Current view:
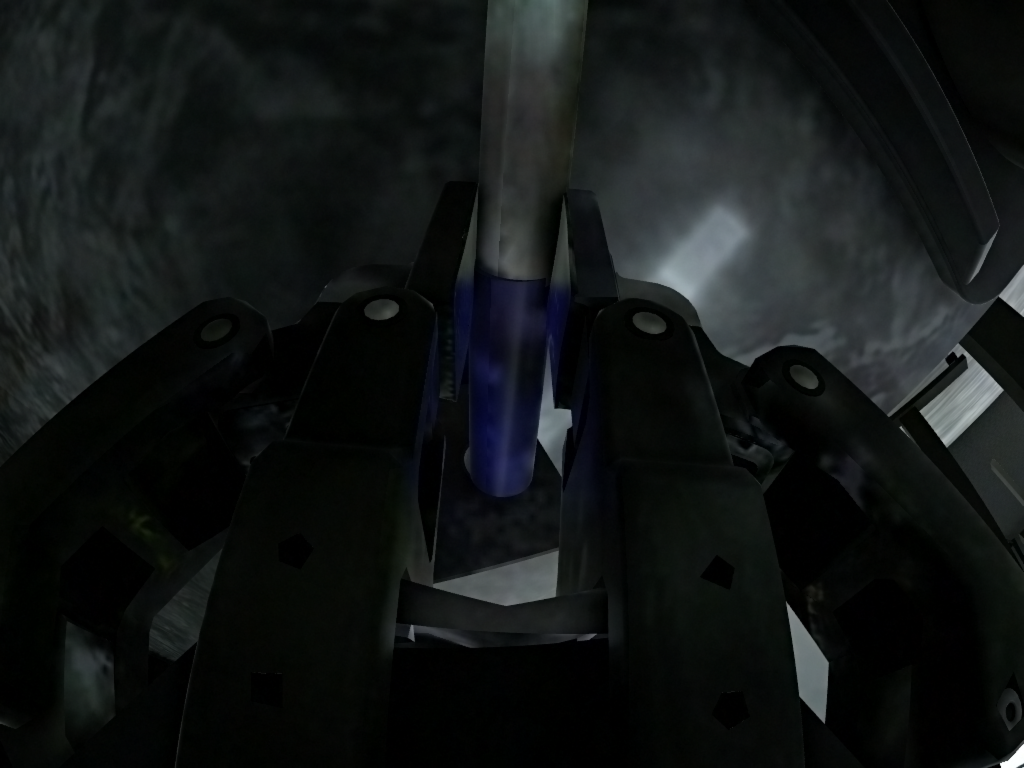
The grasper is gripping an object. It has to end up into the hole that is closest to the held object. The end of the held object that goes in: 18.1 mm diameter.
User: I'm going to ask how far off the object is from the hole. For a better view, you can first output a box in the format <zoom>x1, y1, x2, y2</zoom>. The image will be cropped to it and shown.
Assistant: <zoom>360, 260, 680, 580</zoom>
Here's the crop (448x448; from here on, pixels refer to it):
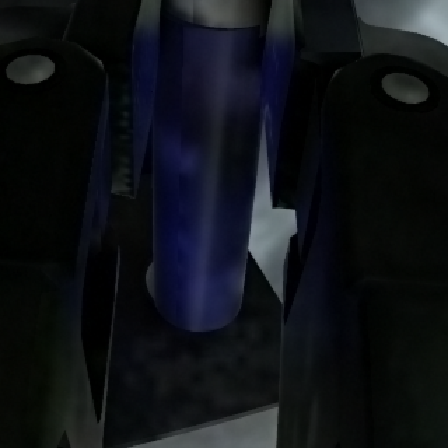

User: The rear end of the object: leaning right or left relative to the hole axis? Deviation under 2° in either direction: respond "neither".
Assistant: left

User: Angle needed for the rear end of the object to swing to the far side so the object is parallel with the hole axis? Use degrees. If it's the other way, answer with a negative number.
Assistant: 3.1

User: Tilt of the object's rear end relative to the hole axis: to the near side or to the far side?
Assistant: near side

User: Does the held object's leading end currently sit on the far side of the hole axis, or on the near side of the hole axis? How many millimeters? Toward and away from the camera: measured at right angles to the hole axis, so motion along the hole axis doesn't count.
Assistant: near side, 10.9 mm

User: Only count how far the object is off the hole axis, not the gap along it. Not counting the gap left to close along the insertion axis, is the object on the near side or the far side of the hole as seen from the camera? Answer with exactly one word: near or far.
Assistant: near
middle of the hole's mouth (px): (193, 283)
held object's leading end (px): (197, 298)
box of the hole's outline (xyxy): [146, 249, 239, 319]
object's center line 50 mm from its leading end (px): (203, 81)
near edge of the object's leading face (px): (189, 333)
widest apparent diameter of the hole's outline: 95 px
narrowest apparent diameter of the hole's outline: 69 px
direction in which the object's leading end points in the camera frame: [-0.03, 0.78, 0.62]
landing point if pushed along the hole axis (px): (191, 321)
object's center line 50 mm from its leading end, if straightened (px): (255, 82)
